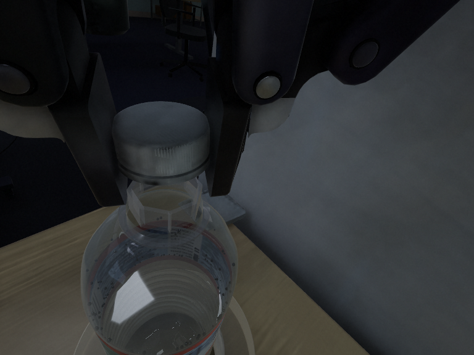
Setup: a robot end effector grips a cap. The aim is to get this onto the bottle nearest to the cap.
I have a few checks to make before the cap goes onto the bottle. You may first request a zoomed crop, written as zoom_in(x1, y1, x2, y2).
zoom_in(80, 70, 260, 250)
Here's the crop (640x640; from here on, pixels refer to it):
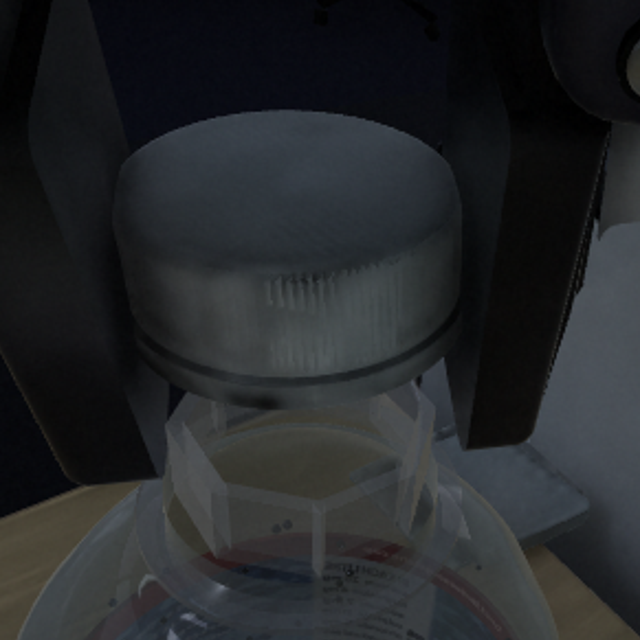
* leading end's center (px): (303, 302)
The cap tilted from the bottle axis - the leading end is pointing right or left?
right
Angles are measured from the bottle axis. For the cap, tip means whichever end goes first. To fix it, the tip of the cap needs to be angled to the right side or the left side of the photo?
It needs to be angled to the left side.
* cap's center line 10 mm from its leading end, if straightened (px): (304, 203)
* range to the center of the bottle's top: 8.2 cm
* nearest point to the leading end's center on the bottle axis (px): (308, 340)
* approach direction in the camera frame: [-0.19, 0.76, 0.63]
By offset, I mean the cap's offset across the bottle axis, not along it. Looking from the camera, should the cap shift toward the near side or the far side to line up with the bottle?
Near side
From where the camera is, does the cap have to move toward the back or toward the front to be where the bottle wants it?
front
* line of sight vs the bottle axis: 47°
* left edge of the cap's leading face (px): (127, 307)
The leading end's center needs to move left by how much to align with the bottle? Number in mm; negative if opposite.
-0.4
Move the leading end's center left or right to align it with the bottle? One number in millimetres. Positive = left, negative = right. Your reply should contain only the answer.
-0.4
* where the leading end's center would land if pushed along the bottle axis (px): (303, 376)
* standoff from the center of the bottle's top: 8.6 mm
